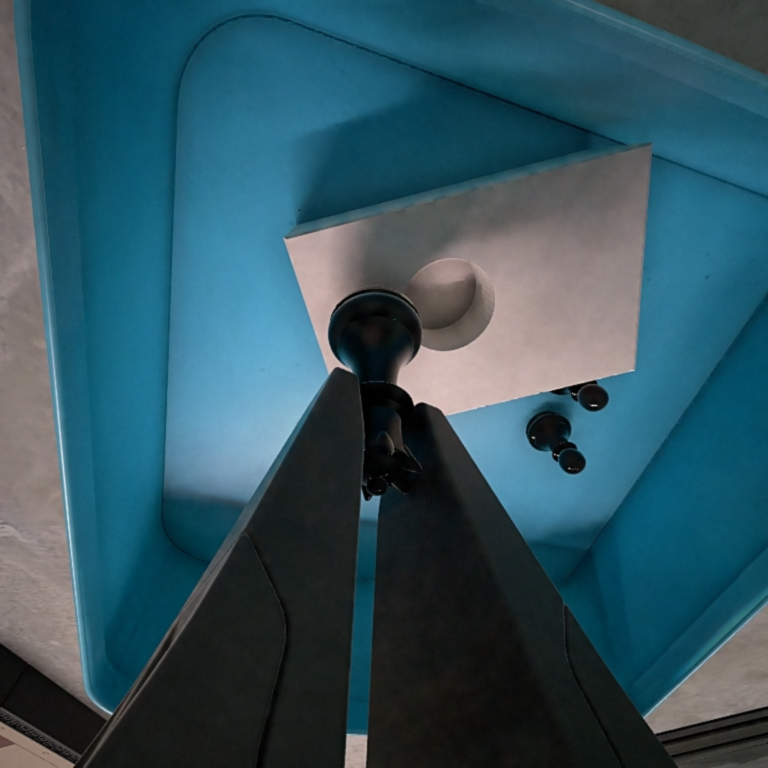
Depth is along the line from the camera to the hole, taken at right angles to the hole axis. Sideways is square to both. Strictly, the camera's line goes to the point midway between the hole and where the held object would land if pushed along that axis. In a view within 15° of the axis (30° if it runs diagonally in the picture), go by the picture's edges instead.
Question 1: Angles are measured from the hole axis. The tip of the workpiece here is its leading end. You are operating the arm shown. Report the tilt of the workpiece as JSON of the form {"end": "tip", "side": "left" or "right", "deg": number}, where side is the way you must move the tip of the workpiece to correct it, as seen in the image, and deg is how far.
{"end": "tip", "side": "left", "deg": 10.4}
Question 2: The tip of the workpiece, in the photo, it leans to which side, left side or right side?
right
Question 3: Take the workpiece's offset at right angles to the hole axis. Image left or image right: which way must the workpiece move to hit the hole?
Image right
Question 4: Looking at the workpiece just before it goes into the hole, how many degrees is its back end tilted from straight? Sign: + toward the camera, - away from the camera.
-14.0°
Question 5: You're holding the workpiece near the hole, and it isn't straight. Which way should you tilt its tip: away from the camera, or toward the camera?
away
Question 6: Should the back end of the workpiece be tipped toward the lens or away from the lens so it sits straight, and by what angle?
Toward the lens, 14.0°
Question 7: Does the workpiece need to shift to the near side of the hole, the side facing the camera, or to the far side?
far
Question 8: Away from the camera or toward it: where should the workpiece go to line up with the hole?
Away from it
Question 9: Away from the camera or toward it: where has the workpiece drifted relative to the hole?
Toward it
